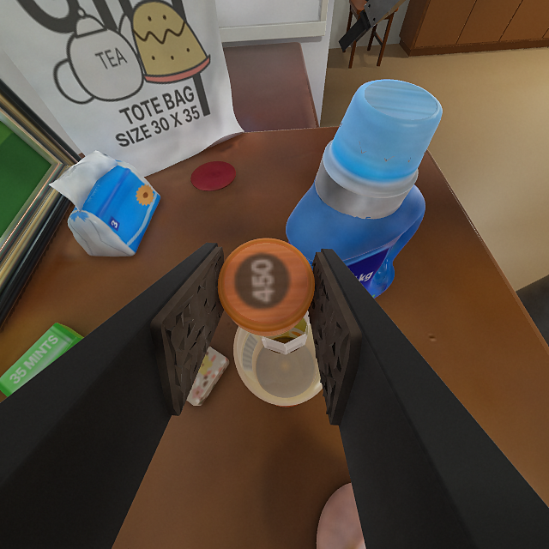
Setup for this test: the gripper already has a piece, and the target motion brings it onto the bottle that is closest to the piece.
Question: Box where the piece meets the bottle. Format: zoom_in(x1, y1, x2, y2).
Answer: zoom_in(190, 230, 360, 400)
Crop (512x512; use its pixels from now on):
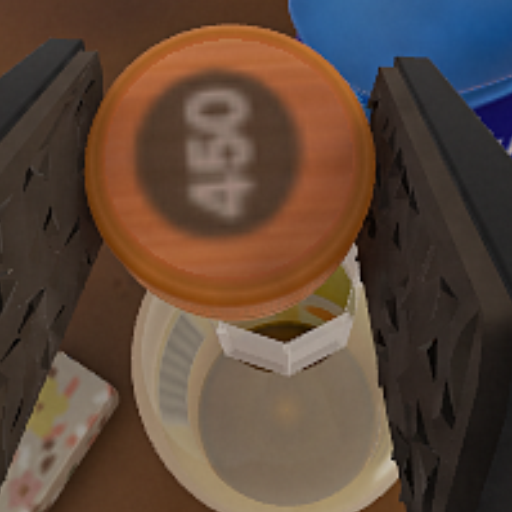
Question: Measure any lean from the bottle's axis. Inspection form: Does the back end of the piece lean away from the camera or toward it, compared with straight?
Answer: The back end leans 12° toward the camera.
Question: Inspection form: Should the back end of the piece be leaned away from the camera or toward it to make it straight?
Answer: The back end should be leaned 12° away from the camera.
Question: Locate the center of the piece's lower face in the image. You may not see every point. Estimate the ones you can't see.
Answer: (234, 193)
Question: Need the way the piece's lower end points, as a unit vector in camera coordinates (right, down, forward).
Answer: [0.00, 0.31, 0.95]
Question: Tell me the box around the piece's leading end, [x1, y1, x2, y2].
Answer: [111, 79, 357, 321]
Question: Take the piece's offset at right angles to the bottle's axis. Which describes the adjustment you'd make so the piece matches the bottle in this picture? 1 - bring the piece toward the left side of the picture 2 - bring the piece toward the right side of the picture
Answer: 2
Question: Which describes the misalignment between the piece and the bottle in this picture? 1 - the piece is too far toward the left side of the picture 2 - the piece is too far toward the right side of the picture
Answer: 1
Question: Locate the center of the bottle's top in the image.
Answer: (279, 259)
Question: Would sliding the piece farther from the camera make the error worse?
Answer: Yes
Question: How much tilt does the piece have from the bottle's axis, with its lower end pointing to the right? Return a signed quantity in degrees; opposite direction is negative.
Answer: -1
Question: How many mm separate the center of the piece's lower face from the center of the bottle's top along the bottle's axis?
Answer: 14.4 mm
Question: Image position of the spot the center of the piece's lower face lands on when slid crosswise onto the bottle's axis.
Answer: (277, 220)
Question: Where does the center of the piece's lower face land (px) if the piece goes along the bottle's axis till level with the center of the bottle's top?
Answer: (241, 234)
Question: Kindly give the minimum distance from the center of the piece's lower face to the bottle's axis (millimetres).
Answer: 6.7
